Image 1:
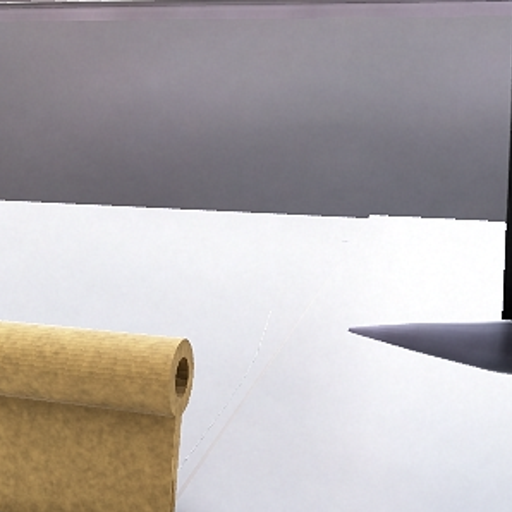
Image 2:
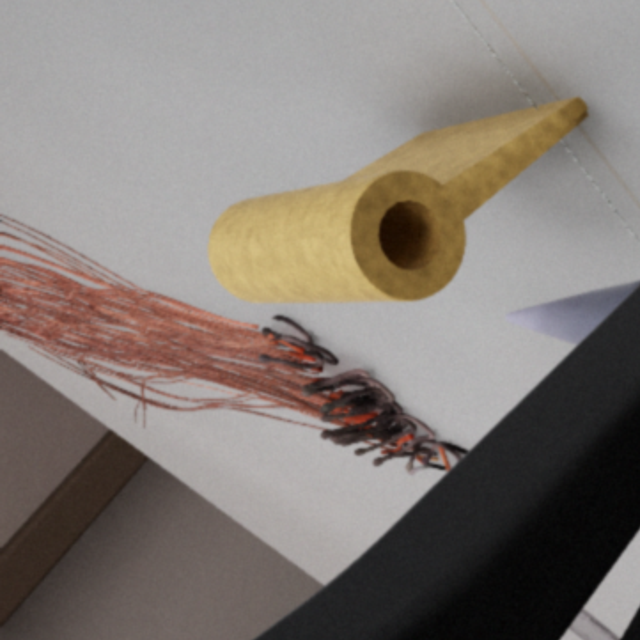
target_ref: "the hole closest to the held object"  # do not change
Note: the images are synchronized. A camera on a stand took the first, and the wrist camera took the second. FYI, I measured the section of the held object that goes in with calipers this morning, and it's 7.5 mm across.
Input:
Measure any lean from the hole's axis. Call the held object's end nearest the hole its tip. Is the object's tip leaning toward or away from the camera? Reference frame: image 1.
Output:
It's leaning away from the camera.

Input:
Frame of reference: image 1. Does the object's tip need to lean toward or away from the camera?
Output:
It needs to lean toward the camera.

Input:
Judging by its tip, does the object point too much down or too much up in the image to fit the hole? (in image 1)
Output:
up

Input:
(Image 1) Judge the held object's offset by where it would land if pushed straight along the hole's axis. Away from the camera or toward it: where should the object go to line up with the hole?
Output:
Away from it

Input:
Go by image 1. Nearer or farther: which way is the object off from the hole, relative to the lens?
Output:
Nearer

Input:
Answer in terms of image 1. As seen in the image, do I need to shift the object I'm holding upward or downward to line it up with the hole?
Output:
downward

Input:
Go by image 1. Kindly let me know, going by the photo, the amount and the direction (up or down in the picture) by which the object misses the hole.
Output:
Up, 12.0 mm

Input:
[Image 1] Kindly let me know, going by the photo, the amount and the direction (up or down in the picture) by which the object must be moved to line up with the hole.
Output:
Down, 12.0 mm
